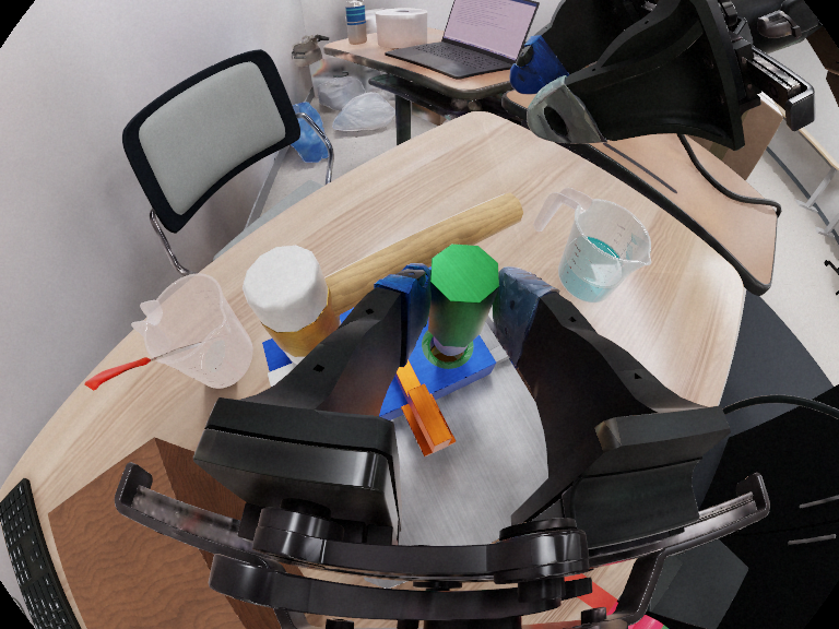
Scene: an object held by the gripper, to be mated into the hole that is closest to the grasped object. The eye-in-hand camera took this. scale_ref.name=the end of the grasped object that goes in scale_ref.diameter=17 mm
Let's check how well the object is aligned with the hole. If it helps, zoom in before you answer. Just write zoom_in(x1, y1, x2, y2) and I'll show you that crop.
zoom_in(350, 200, 530, 380)
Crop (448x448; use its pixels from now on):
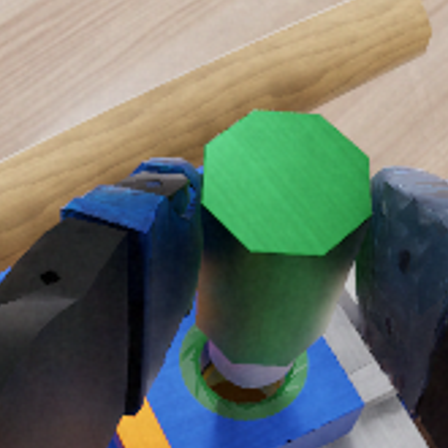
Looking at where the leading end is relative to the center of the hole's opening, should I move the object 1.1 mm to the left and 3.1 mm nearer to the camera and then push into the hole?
No. That move goes the wrong way. Swing the object's top 5.6° further from the camera, pivoting on its leading end. Move the object 1.1 mm to the left and 3.1 mm further from the camera. Then push it straight in.
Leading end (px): (250, 353)
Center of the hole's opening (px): (244, 360)
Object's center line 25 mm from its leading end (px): (262, 301)
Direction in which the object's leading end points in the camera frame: [0.01, 0.43, 0.90]
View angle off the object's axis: 21.1°
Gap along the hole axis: 9.8 mm
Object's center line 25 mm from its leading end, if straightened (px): (262, 288)
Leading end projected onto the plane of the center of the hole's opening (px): (247, 374)
